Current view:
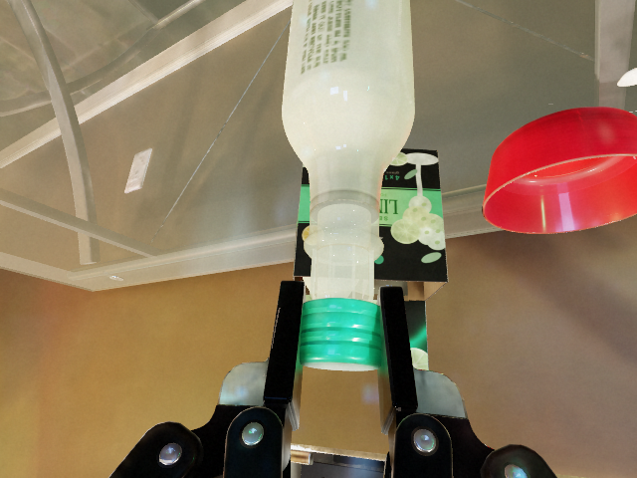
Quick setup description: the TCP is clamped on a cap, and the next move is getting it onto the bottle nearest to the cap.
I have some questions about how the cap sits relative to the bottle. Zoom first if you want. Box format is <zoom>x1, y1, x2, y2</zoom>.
<zoom>280, 230, 420, 370</zoom>
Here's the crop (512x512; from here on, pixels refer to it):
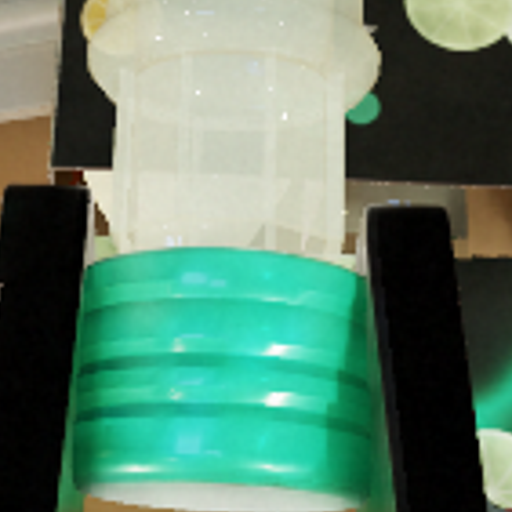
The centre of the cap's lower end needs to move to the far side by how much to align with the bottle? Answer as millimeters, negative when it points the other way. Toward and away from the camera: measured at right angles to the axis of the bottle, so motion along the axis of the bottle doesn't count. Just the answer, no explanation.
-3.1
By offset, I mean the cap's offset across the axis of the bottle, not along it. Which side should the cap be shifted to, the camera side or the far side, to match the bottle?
The camera side, 3.1 mm.
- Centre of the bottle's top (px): (226, 246)
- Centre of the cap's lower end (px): (225, 282)
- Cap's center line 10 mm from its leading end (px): (221, 402)
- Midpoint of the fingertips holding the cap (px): (225, 258)
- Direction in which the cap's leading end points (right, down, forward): [0.06, -0.92, 0.39]
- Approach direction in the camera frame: [0.05, -0.93, 0.37]
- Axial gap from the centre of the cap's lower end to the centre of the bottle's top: 2.4 mm
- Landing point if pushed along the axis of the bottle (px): (226, 255)
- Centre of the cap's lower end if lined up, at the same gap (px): (225, 274)
